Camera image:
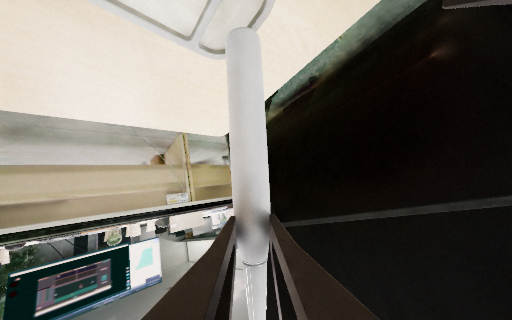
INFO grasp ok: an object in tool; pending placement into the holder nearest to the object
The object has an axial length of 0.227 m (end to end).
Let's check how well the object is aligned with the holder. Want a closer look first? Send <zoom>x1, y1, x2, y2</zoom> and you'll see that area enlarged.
<zoom>150, 0, 340, 190</zoom>
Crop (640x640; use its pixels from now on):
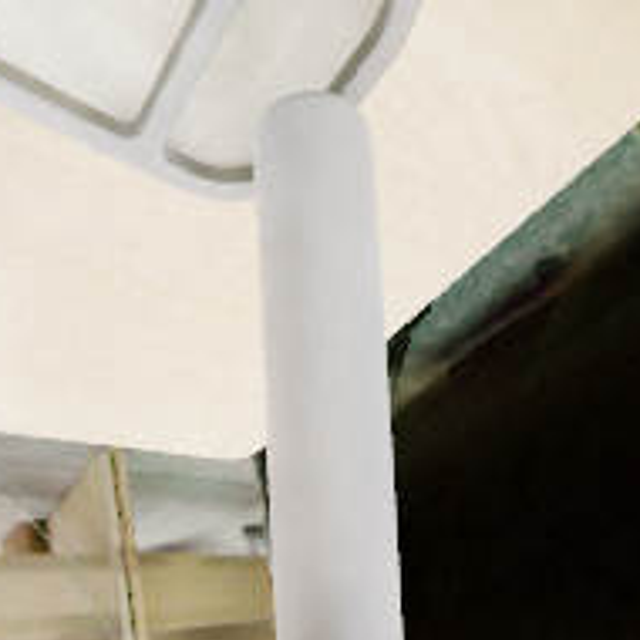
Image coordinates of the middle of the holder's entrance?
(283, 70)
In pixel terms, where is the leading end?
(313, 136)
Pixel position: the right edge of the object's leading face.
(370, 127)
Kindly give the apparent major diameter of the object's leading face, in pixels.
117 px
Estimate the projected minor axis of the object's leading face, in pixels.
91 px
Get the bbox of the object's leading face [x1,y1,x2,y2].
[254, 86, 371, 177]
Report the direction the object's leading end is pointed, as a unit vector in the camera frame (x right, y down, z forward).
[-0.06, -0.99, 0.09]
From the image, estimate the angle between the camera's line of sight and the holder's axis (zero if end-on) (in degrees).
36 deg
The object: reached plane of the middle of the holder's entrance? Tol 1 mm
no
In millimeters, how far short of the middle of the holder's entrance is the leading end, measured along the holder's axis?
20.5 mm
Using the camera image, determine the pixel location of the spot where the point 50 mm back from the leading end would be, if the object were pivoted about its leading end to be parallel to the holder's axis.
(367, 339)
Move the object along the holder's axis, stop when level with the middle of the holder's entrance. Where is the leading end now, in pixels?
(293, 65)
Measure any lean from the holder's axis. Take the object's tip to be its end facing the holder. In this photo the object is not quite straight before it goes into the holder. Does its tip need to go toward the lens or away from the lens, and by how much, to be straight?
Away from the lens, 9°
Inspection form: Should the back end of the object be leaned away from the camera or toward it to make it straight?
The back end should be leaned 9° toward the camera.
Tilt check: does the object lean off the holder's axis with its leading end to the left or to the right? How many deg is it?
right, 11 deg
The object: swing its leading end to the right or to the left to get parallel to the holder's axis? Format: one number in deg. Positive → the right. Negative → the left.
-11
